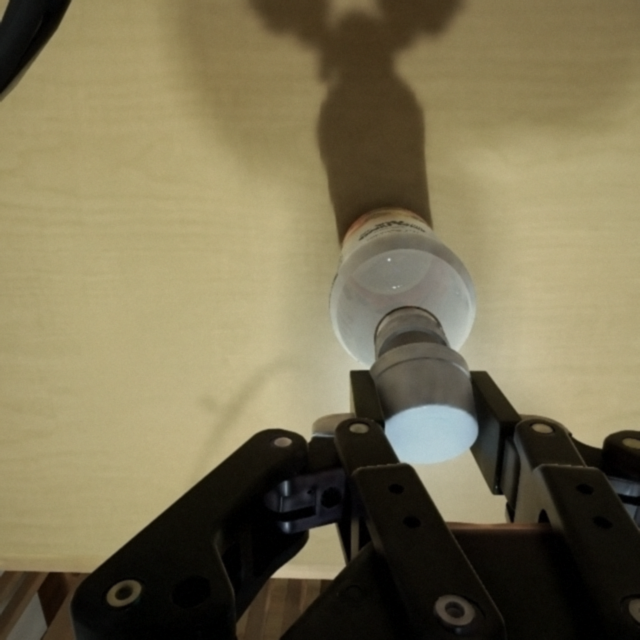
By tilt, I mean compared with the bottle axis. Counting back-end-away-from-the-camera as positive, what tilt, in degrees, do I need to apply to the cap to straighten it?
-24 degrees
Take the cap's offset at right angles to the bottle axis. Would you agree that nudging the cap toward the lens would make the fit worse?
No
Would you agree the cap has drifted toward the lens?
No
